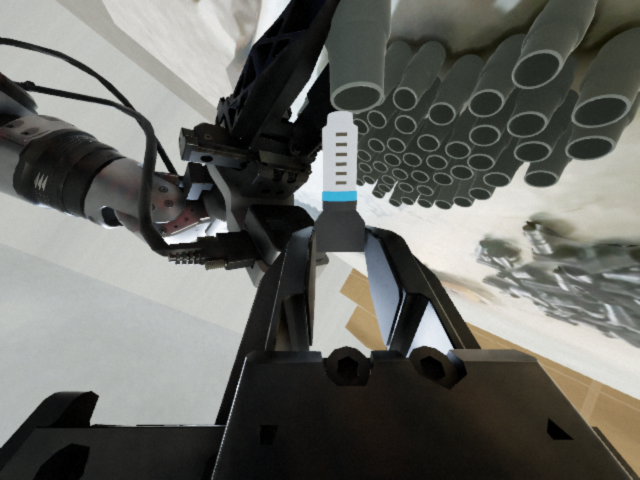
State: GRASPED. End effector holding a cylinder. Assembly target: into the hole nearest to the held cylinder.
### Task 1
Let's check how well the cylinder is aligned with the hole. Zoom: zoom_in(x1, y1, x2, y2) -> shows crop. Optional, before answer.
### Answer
zoom_in(250, 60, 430, 240)
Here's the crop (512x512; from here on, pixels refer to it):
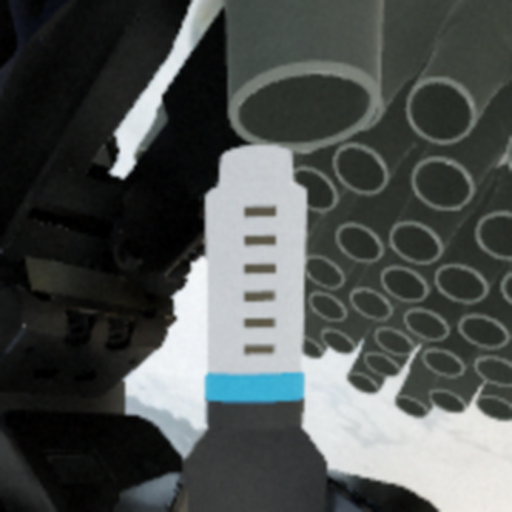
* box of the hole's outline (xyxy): [237, 73, 369, 149]

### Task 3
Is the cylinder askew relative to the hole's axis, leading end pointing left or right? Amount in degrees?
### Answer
1° right
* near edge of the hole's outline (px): x=305, y=74
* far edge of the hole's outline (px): x=300, y=149
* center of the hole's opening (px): x=302, y=115
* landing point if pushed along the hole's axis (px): x=255, y=118

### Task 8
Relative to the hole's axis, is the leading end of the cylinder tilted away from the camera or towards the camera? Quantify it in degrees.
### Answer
11° towards

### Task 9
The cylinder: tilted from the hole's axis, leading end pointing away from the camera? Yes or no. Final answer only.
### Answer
no
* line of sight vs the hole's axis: 62°
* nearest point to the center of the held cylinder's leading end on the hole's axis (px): x=302, y=153
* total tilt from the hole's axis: 11°
